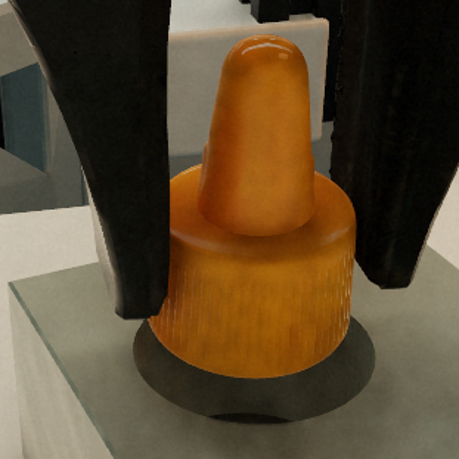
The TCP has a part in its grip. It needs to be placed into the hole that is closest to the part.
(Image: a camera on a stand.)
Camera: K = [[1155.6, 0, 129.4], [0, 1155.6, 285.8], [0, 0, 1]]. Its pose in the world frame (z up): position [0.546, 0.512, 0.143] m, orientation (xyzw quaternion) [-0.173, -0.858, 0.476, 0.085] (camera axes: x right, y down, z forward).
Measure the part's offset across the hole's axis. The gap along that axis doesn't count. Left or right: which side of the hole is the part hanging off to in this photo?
left
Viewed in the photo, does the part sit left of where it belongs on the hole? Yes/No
Yes
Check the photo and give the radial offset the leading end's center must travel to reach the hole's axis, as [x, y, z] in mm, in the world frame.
[0.6, 3.6, 0.0]
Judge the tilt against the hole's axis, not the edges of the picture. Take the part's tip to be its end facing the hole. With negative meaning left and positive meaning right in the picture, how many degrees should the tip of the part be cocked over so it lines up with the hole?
2°
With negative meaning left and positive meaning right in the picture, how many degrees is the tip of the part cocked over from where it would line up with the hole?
-2°
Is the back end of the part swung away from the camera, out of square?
No
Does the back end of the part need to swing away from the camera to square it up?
Yes
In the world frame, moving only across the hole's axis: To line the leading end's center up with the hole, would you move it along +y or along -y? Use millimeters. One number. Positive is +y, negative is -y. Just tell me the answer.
3.6
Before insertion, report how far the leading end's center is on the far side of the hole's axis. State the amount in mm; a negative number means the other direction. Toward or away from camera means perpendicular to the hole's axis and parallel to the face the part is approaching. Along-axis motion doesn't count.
3.4
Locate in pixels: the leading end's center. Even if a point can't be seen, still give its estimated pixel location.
(246, 313)
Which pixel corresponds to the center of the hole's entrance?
(253, 348)
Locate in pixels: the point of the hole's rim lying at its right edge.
(375, 353)
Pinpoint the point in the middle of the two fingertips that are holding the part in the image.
(250, 276)
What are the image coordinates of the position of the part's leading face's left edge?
(146, 306)
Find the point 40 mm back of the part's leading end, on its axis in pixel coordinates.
(263, 81)
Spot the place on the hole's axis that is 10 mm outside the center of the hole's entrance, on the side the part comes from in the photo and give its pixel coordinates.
(255, 293)
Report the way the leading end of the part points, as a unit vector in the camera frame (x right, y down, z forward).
[0.00, 0.80, 0.60]
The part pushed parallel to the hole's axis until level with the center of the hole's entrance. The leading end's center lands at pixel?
(245, 335)
